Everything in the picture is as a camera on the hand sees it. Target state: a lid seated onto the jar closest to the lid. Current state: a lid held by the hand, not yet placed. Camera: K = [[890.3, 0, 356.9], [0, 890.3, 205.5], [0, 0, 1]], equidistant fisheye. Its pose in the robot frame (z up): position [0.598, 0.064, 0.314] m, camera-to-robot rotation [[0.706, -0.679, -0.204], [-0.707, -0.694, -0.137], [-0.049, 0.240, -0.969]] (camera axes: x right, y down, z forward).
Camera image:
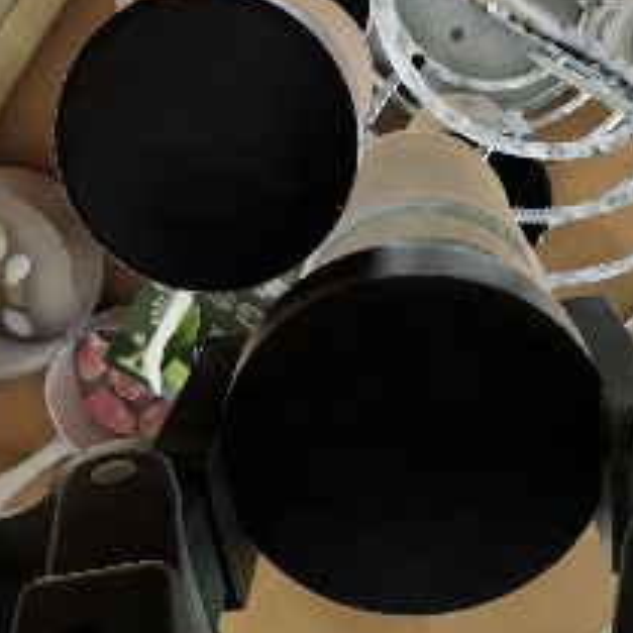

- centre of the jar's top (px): [423, 330]
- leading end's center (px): [414, 415]
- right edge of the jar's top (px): [555, 323]
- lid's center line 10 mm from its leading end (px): [416, 456]
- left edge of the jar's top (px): [290, 335]
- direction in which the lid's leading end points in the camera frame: [0.03, -0.24, 0.97]
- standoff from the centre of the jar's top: 38.2 mm
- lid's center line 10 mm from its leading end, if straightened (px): [415, 456]
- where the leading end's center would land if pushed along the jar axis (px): [411, 307]

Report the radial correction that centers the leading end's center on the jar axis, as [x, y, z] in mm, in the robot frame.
[-1.5, -4.2, 0.0]

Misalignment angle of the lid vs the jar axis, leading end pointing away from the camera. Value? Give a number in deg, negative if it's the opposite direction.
0

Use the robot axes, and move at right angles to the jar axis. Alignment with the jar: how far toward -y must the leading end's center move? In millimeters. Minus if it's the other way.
4.2

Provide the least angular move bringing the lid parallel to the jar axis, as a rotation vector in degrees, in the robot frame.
[-1, -1, 0]

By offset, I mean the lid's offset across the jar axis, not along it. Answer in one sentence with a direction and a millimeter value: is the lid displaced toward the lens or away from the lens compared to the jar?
It is displaced 4.1 mm toward the lens.
